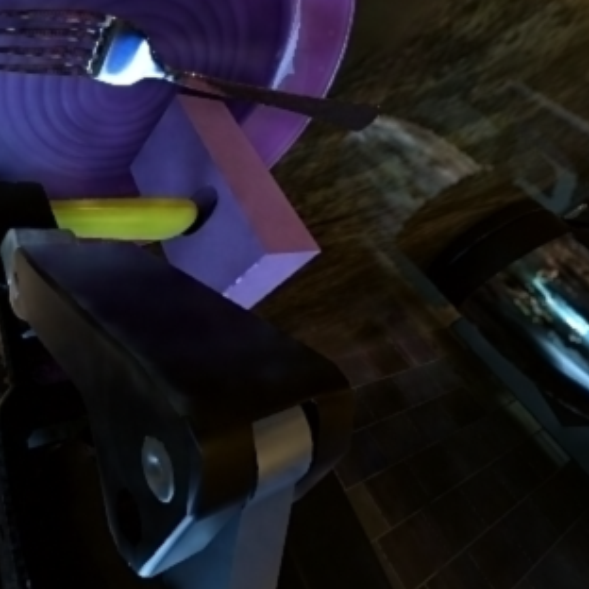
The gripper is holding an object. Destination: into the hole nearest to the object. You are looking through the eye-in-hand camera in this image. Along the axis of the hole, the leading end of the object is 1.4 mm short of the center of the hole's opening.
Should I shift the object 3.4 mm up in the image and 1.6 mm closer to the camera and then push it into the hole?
Yes. It's already straight, so go ahead.

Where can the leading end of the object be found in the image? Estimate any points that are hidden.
(192, 219)

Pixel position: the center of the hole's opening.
(197, 210)

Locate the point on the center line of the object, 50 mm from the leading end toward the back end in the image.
(76, 217)

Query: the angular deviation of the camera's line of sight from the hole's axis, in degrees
50°

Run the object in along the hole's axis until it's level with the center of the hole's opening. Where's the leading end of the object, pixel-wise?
(194, 219)

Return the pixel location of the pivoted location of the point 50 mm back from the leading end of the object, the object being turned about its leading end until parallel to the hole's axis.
(77, 220)

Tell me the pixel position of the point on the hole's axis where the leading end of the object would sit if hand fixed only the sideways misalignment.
(194, 210)
